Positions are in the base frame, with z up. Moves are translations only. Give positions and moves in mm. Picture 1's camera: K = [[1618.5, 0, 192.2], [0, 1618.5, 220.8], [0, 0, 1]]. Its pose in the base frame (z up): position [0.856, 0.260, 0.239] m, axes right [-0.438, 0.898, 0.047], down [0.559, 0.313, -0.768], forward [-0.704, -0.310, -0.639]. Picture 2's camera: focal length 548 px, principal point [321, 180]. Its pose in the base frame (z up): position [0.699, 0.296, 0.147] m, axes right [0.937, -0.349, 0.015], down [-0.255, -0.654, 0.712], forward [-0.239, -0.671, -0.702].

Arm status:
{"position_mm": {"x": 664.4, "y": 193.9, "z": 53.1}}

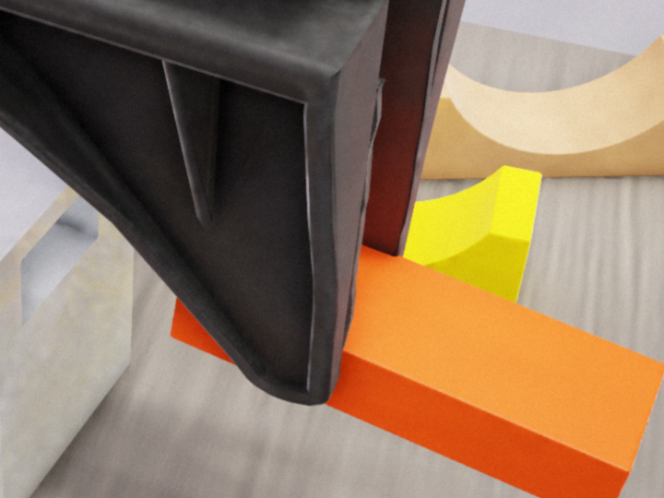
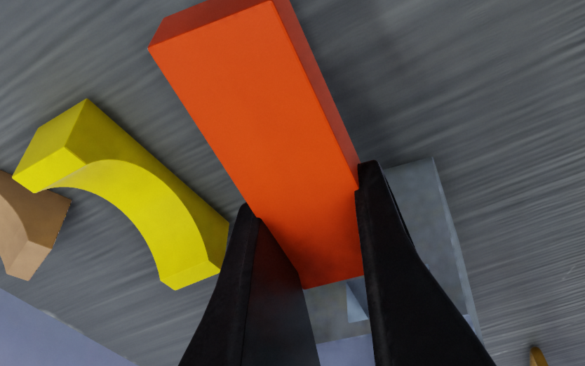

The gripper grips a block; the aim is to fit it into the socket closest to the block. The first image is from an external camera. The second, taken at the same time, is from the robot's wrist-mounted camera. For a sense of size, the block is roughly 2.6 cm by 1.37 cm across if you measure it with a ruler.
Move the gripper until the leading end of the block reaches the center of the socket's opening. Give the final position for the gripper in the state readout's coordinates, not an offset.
{"x": 669.4, "y": 168.5, "z": 49.4}

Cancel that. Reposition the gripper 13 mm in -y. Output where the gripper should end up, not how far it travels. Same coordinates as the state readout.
{"x": 664.4, "y": 180.9, "z": 53.1}
